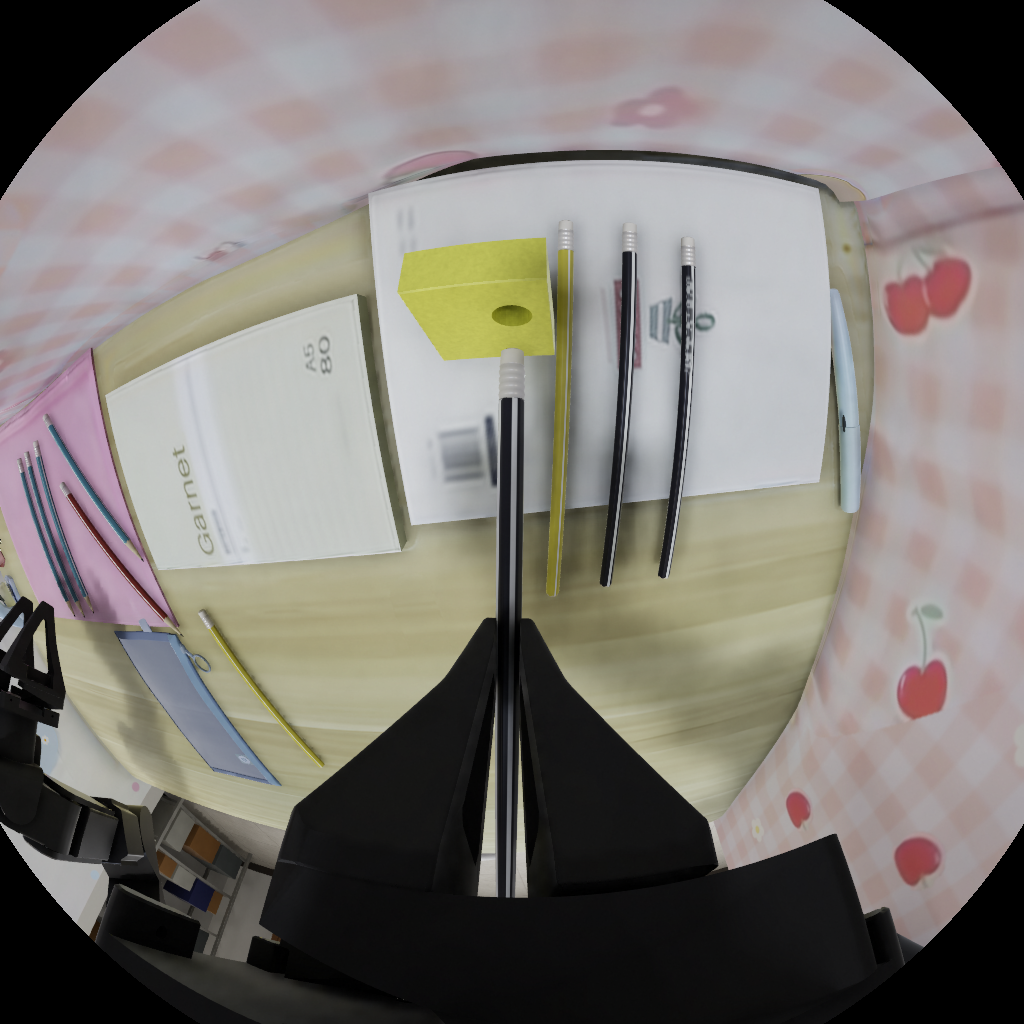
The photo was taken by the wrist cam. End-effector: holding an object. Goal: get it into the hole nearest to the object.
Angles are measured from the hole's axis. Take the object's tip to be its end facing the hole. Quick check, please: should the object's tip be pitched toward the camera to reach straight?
No

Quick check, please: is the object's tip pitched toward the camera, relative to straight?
Yes
